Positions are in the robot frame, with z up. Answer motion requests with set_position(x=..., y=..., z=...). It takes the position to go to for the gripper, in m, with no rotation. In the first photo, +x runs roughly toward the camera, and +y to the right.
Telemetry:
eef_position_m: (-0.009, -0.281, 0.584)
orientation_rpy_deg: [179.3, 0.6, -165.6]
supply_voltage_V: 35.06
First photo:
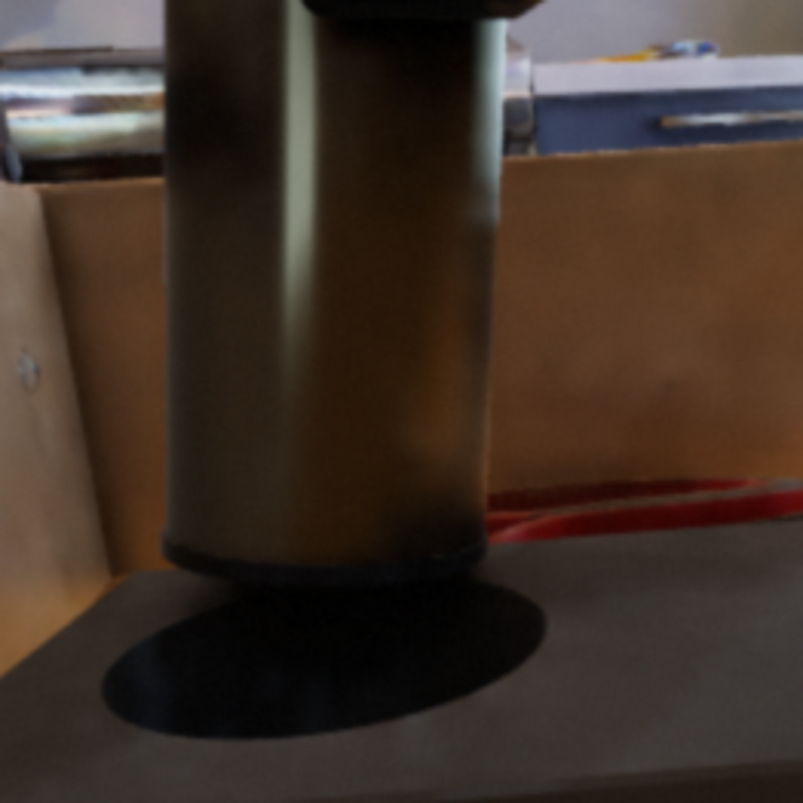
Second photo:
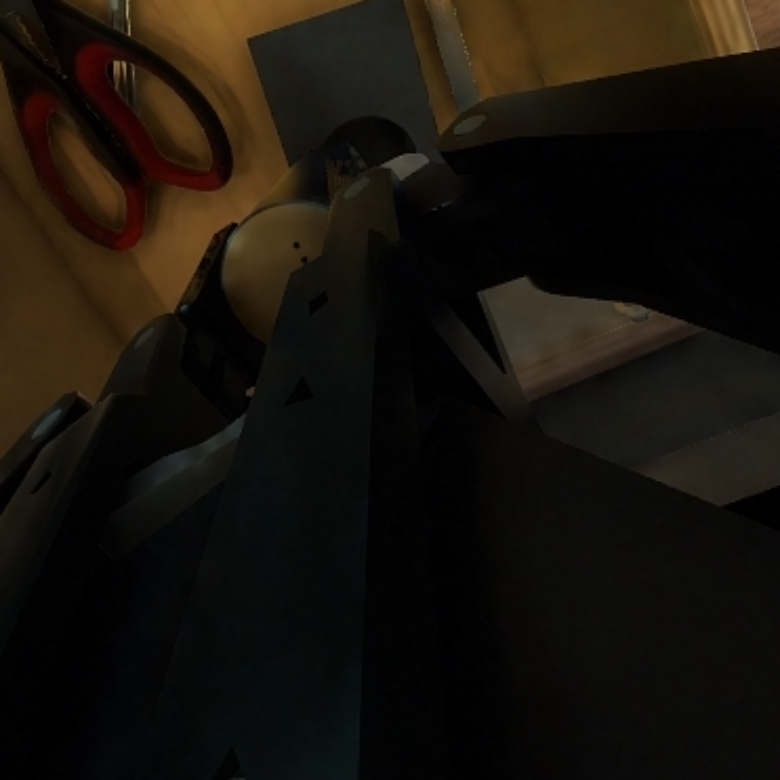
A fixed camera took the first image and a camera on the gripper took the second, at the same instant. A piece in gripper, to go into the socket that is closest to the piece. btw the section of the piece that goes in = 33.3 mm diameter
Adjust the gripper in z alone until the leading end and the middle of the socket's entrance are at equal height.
set_position(x=-0.009, y=-0.281, z=0.580)

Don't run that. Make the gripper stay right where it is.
set_position(x=-0.009, y=-0.281, z=0.584)

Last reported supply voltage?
35.06 V
